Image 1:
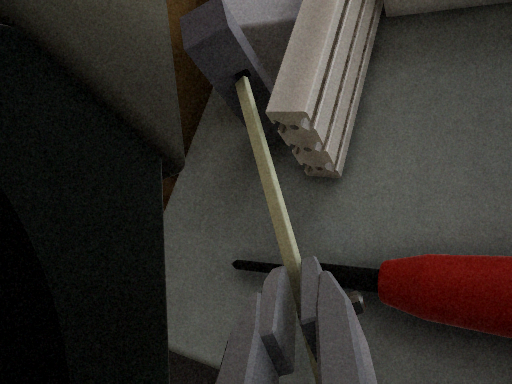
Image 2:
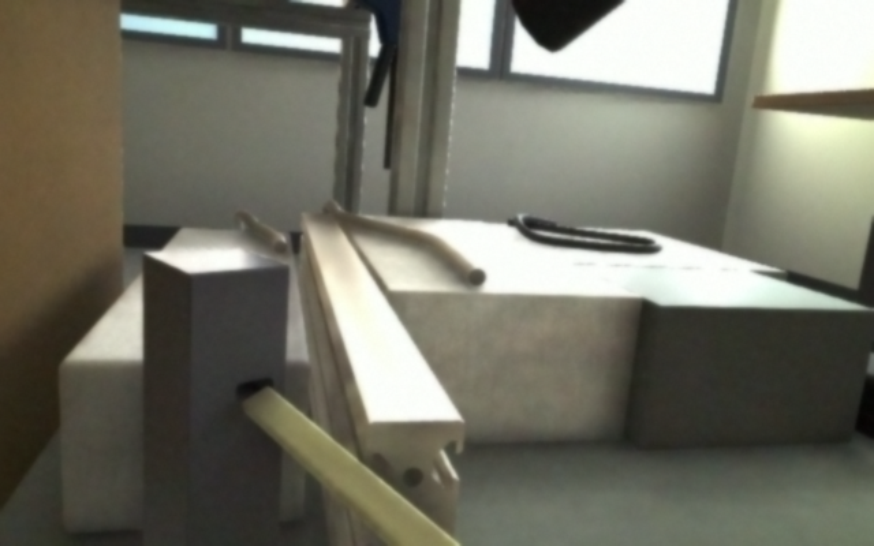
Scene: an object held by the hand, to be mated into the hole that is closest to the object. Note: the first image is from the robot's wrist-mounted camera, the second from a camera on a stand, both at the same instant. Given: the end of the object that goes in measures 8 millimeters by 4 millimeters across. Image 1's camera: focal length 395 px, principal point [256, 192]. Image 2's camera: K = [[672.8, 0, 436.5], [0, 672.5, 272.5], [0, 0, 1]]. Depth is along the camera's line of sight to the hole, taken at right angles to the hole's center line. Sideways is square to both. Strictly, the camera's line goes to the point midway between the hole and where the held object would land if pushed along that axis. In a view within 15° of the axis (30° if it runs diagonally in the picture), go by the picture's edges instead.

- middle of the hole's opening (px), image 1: [241, 76]
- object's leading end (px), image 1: [241, 80]
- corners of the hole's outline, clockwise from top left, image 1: [230, 76], [247, 68], [251, 75], [235, 83]
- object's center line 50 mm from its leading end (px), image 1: [262, 154]
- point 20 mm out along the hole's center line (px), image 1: [247, 101]
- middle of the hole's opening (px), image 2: [254, 392]
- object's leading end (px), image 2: [256, 398]
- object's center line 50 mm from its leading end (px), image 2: [381, 508]
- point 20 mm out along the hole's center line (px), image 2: [298, 420]
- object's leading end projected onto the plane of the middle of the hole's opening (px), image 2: [251, 395]
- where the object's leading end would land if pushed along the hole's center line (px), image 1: [240, 77]

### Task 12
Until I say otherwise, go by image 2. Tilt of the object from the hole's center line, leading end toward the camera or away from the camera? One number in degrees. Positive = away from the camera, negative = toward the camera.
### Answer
-4

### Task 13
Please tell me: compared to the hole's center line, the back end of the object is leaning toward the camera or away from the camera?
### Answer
away

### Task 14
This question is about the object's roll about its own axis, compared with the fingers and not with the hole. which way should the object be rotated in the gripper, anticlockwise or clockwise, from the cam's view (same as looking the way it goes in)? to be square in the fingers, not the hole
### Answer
clockwise

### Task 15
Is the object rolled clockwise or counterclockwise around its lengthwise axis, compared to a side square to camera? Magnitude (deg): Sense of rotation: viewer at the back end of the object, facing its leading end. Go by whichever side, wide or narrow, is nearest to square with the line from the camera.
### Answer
clockwise, 21°

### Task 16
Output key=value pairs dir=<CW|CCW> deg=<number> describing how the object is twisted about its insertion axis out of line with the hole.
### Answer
dir=CCW deg=24

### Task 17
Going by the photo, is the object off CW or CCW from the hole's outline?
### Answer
It's off 24° CCW.

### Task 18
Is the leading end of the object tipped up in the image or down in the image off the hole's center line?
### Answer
up

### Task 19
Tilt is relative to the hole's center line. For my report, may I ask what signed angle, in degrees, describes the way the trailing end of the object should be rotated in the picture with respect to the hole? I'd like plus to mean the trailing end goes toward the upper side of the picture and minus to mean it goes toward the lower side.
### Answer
+5°
